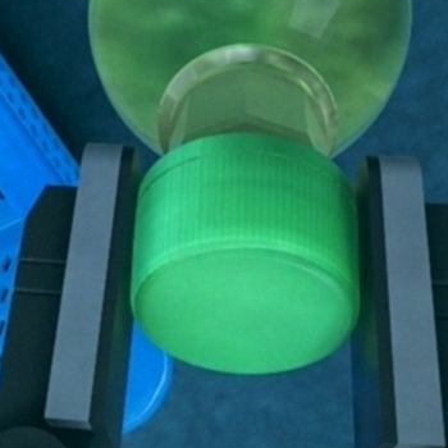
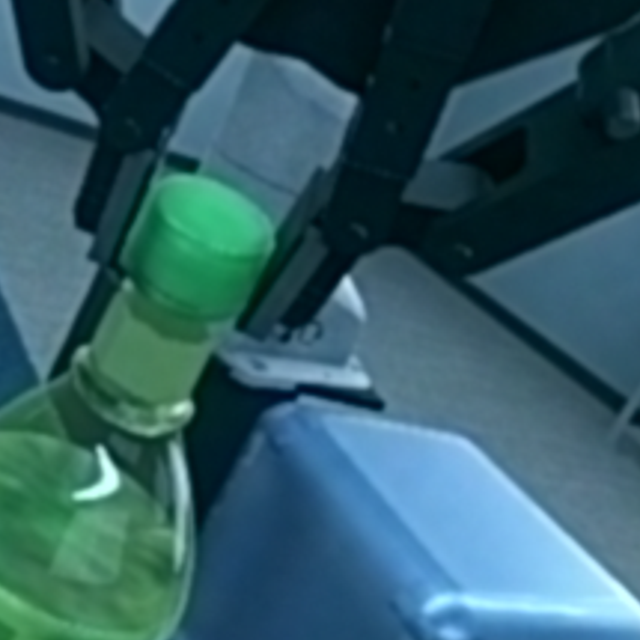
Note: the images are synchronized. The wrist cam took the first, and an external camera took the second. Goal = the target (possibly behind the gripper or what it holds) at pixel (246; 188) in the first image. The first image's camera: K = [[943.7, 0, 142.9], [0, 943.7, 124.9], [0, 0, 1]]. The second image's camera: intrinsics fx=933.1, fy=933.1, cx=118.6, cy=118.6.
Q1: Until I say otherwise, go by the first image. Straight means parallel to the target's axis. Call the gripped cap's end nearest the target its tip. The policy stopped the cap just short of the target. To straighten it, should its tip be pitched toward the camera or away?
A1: Its tip should be pitched away from the camera.

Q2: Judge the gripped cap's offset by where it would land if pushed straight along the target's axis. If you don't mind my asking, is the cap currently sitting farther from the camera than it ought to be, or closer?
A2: closer

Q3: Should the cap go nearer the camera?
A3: No
